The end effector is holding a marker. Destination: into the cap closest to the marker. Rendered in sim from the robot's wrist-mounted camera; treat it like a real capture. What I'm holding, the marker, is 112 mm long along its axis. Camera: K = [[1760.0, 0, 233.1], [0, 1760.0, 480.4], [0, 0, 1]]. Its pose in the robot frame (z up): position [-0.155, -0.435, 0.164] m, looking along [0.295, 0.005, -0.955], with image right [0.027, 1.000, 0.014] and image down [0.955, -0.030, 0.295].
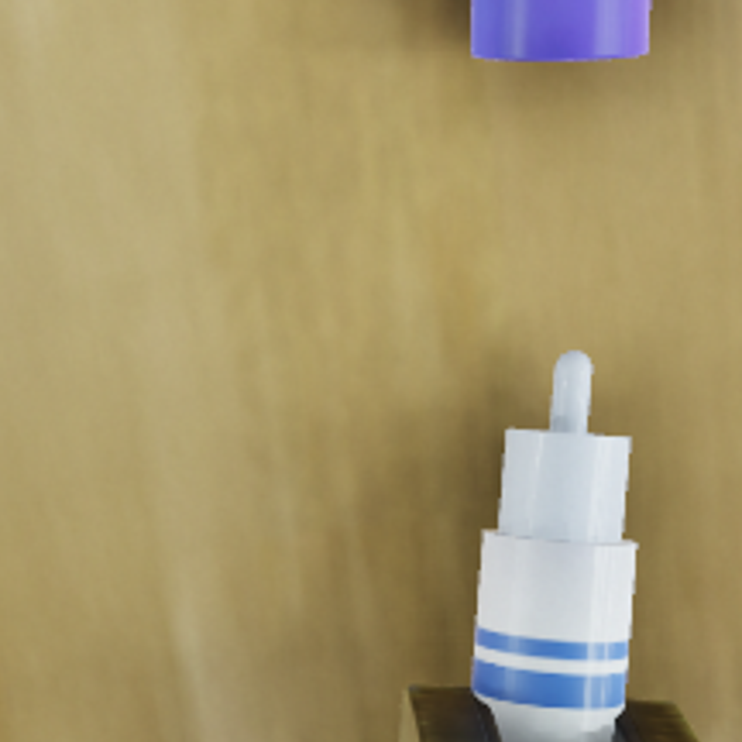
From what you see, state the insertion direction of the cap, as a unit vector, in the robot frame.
[-1.00, 0.00, 0.00]

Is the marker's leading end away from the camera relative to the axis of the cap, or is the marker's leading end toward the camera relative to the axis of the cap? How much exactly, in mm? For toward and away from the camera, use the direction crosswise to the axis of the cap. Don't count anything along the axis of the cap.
Can't tell exactly from this view: somewhere between 2.0 mm toward and 16.0 mm away. I'd look again from closer, or from another side.

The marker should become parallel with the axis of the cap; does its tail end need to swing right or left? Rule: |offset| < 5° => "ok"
ok

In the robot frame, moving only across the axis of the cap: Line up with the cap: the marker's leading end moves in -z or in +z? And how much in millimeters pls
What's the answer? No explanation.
+z, 3.0 mm

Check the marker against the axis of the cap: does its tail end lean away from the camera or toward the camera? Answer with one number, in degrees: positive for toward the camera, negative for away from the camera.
15

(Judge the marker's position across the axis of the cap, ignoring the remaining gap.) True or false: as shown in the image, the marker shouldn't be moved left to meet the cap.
False

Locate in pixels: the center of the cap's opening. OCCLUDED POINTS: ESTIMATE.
x=558, y=54

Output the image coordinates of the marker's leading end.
x=574, y=350

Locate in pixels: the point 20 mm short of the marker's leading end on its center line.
x=557, y=565

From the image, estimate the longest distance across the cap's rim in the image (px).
149 px

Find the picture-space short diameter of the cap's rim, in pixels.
10 px

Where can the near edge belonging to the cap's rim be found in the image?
x=557, y=60

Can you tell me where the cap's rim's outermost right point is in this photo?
x=634, y=53

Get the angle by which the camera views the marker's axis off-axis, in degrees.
88°

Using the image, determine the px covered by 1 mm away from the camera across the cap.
0.8

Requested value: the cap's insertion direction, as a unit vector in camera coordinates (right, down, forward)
[-0.03, -0.95, -0.30]

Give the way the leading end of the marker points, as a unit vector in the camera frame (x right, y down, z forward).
[0.07, -1.00, -0.05]

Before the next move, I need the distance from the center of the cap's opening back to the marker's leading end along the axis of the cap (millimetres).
26.9 mm

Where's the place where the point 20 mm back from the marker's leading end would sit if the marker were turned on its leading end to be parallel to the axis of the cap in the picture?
x=568, y=554

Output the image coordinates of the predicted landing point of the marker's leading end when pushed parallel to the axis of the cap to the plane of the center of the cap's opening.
x=584, y=51
